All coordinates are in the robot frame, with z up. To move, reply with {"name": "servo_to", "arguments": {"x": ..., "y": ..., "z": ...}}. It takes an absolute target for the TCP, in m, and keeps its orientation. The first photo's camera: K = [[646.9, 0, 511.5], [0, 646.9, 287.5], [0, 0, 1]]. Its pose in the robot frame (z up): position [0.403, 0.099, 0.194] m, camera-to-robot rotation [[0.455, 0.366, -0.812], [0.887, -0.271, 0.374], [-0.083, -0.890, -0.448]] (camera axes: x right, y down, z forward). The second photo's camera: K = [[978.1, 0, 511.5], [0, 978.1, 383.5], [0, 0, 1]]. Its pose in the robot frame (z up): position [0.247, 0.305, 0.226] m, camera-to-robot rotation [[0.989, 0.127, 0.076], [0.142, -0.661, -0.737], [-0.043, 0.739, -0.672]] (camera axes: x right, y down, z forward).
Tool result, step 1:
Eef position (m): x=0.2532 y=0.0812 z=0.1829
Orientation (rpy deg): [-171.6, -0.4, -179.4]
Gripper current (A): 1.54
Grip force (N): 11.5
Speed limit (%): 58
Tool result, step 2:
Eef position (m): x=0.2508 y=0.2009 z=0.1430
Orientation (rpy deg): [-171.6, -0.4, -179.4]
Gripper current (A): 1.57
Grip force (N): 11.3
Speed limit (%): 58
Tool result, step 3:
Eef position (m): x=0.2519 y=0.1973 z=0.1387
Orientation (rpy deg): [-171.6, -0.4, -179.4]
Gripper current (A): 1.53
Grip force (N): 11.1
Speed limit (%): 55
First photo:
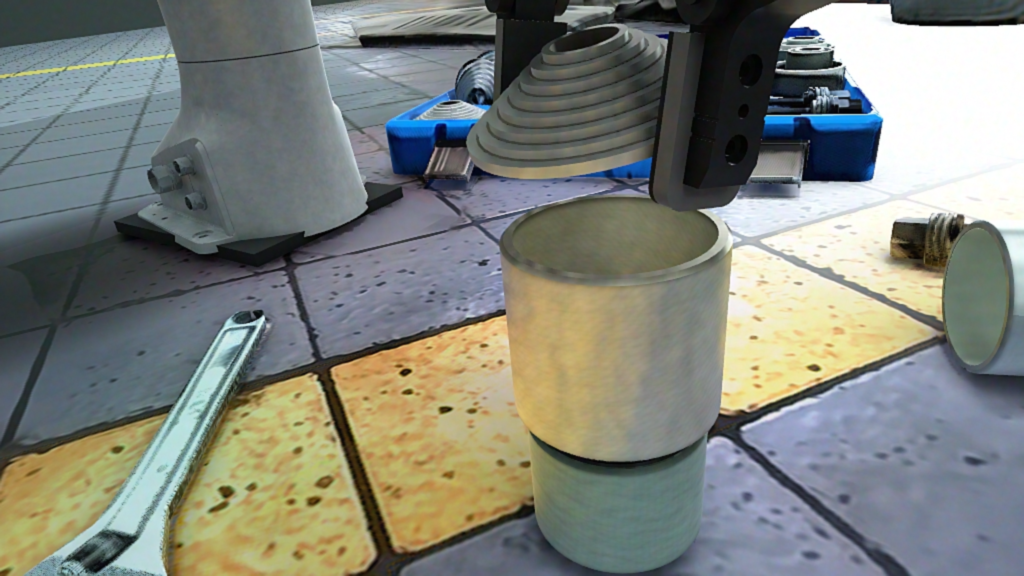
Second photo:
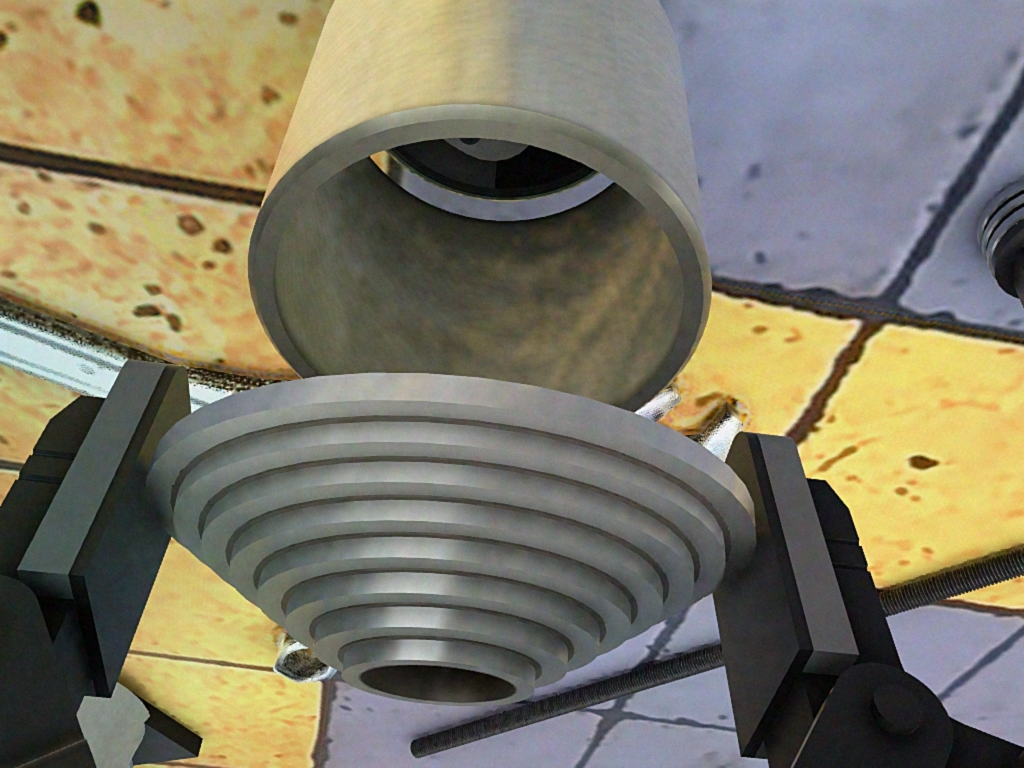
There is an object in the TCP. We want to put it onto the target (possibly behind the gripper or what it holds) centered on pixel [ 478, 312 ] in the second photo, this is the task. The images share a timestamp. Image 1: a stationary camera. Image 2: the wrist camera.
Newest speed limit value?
55%
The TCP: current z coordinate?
0.1387
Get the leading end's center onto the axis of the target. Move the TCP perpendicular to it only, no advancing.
{"name": "servo_to", "arguments": {"x": 0.2523, "y": 0.2008, "z": 0.1387}}
